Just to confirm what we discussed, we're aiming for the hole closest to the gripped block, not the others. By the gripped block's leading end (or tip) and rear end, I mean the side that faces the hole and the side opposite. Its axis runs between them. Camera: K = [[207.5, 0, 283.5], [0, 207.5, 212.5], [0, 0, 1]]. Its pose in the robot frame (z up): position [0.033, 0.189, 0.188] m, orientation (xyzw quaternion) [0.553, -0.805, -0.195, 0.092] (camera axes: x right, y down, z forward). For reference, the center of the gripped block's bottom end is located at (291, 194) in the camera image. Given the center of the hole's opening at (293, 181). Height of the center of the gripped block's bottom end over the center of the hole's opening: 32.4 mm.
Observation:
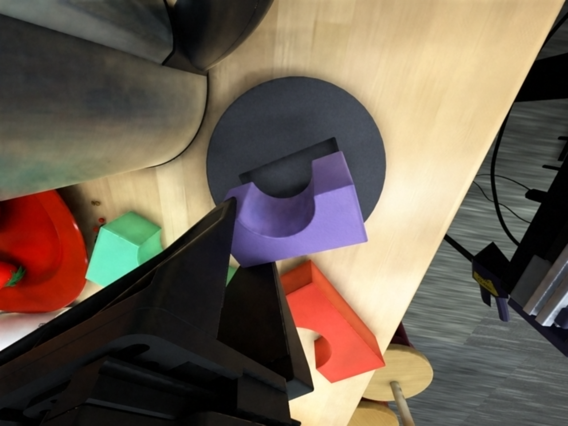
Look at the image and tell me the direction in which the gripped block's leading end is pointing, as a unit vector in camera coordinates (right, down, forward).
[0.08, -0.62, 0.78]

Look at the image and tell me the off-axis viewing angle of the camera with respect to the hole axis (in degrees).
16

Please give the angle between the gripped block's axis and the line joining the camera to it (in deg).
33

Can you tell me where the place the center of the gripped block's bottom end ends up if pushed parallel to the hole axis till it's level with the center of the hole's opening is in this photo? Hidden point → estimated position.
(292, 181)

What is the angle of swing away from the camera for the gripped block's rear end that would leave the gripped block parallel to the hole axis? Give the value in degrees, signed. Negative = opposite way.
-14

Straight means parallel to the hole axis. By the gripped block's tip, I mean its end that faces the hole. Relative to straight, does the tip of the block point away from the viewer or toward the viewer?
toward

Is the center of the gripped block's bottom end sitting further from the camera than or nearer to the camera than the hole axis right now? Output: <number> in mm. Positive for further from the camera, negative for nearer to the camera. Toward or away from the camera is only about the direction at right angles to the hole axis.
+0.1

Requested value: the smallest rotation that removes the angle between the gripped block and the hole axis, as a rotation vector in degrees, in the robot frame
[6, 12, 0]

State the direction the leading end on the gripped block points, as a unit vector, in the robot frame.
[0.21, -0.10, -0.97]

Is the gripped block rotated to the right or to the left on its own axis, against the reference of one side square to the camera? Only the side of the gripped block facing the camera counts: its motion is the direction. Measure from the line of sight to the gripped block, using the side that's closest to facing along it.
Left

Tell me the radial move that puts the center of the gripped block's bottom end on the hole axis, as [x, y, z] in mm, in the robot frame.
[-0.2, -0.6, 0.0]
